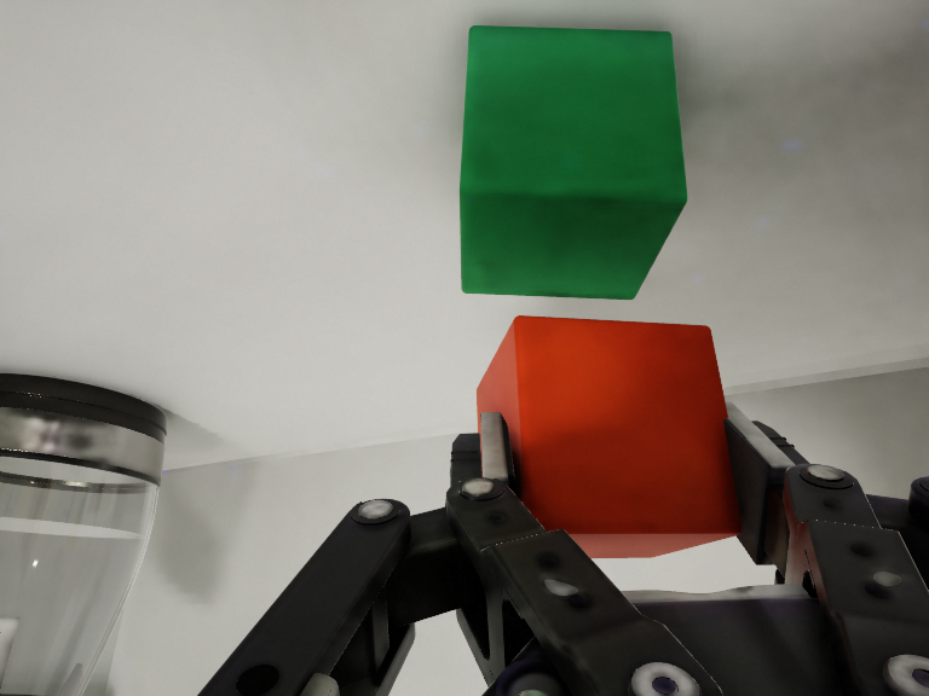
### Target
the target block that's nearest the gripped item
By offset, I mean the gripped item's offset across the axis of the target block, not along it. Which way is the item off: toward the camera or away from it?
Away from the camera, 23.9 mm.
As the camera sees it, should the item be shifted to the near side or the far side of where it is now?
the near side
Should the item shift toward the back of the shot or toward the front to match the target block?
Toward the front
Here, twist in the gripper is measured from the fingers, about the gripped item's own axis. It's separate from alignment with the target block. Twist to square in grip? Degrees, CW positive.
-12.5°
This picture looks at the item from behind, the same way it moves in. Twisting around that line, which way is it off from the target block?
Clockwise.
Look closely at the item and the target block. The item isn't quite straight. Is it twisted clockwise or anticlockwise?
clockwise
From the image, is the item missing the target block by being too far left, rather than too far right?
No
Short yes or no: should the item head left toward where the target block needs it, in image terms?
Yes
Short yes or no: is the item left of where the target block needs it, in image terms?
No
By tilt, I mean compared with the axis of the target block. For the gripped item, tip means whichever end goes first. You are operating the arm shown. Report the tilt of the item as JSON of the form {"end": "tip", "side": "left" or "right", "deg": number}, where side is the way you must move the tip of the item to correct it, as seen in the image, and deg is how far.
{"end": "tip", "side": "right", "deg": 4.5}
